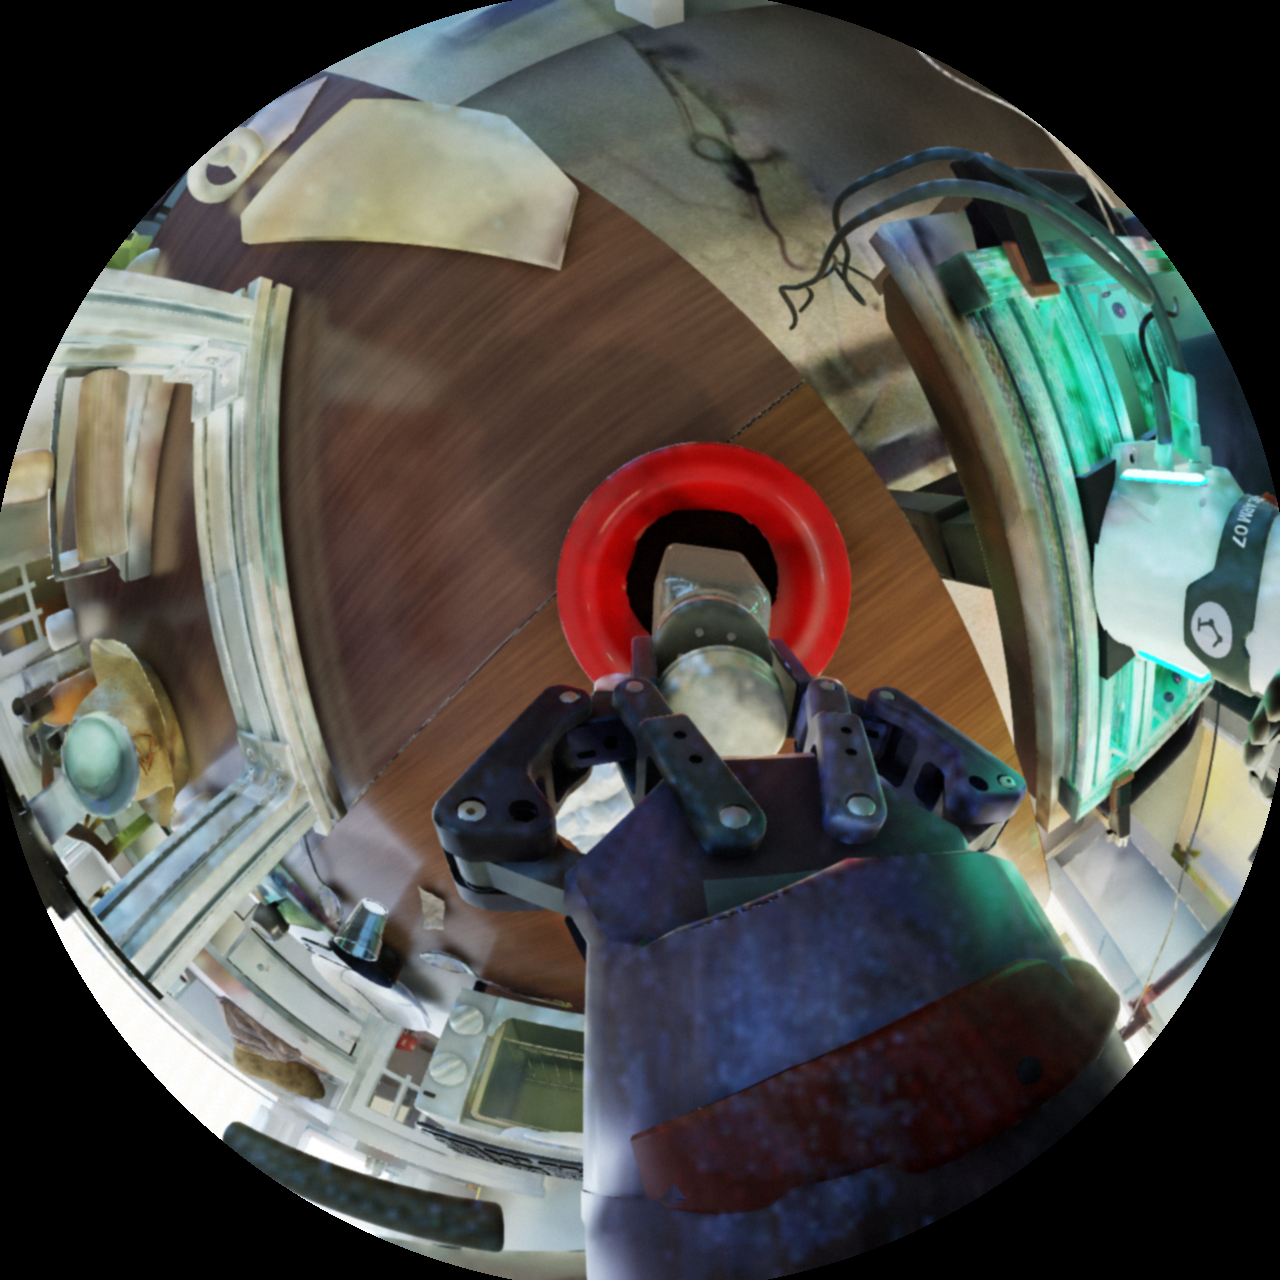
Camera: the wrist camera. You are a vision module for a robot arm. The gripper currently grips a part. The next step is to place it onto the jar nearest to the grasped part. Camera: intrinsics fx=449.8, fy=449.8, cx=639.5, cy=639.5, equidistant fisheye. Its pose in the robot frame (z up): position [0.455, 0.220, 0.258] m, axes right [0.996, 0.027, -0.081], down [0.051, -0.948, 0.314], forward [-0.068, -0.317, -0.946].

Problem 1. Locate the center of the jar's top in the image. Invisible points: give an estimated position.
(712, 662)
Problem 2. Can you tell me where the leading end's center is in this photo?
(719, 708)
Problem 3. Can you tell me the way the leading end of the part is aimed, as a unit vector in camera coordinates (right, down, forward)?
[-0.01, -0.41, 0.91]
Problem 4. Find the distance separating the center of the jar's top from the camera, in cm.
15.0 cm
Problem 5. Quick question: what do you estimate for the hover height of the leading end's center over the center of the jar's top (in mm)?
5
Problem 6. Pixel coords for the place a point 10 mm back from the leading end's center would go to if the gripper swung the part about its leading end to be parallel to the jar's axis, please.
(721, 723)
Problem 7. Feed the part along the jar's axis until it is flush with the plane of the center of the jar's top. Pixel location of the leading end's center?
(718, 702)
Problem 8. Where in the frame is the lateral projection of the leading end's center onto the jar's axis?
(713, 668)
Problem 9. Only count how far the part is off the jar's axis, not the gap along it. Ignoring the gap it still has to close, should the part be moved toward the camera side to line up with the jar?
Yes
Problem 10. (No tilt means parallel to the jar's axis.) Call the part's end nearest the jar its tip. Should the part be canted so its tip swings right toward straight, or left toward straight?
Right
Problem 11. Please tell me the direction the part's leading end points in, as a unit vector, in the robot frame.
[-0.09, 0.10, -0.99]
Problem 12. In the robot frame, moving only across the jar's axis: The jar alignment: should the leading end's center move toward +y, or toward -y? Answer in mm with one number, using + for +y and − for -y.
15
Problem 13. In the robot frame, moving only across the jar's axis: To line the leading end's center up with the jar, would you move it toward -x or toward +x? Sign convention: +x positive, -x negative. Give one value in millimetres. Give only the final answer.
-3
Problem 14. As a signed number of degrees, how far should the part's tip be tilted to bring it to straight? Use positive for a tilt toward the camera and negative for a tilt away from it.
-7°
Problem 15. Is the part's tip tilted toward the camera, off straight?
Yes.
